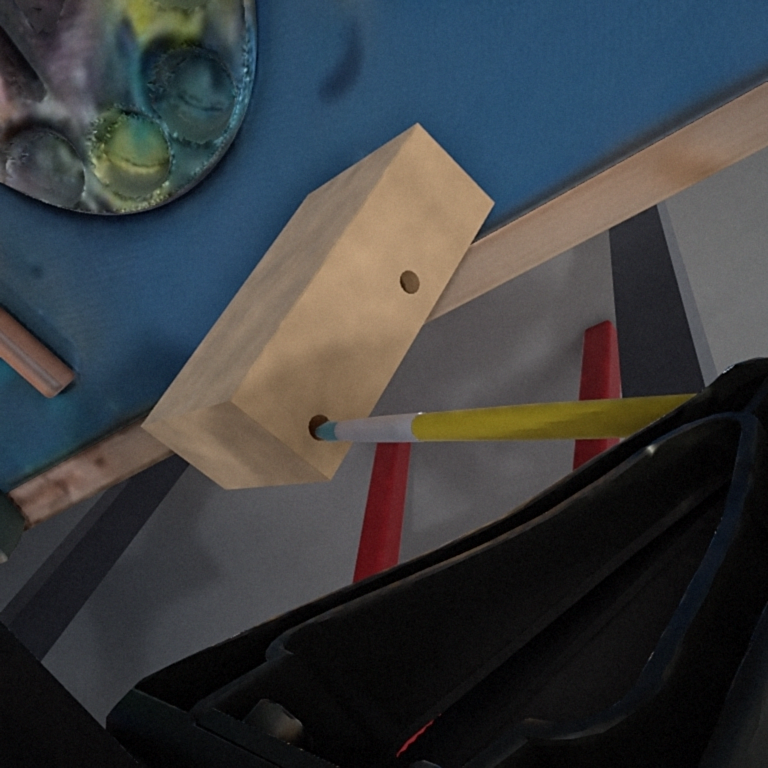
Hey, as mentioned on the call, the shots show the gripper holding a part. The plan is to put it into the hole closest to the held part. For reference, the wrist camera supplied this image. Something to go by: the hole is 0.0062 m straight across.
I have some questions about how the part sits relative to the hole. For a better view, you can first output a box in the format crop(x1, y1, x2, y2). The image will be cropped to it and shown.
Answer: crop(270, 360, 390, 480)
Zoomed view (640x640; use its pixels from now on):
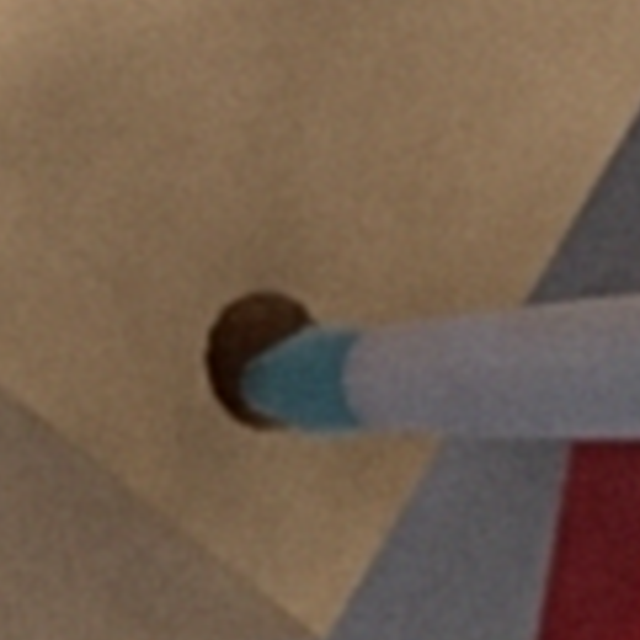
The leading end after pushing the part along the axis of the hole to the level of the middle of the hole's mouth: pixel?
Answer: (225, 390)
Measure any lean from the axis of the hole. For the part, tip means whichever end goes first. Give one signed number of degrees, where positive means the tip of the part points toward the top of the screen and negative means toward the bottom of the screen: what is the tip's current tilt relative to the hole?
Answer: 3.3
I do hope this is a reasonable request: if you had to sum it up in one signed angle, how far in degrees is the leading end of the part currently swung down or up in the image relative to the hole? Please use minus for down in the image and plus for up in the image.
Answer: +3.3°
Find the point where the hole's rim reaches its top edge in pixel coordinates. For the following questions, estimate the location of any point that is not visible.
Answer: (254, 290)
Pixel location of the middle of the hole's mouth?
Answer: (267, 361)
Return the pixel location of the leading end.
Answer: (258, 384)
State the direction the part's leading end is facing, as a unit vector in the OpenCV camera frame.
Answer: [-0.50, 0.07, 0.86]
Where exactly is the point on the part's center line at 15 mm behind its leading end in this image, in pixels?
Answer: (424, 376)
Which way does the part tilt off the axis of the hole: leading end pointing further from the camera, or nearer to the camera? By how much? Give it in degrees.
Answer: 3.1° further
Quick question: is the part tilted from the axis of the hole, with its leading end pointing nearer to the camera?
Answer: No
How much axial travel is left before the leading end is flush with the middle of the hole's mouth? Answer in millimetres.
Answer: 3.1 mm
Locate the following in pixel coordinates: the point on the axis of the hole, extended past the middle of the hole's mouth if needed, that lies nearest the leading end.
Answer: (301, 354)
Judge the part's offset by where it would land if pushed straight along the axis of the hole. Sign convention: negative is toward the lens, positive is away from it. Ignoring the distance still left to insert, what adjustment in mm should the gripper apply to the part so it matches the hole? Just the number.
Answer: 2.3
